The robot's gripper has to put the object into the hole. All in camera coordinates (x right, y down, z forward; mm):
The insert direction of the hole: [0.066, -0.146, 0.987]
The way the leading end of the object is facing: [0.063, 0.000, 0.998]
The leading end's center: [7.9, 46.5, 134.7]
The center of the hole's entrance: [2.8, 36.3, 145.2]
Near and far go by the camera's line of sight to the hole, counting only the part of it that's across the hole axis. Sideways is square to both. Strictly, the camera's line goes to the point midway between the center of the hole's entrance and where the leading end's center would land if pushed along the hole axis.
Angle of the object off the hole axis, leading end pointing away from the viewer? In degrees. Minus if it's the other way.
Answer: 8
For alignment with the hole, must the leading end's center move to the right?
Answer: No
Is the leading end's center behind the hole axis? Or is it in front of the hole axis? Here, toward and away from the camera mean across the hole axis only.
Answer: Behind
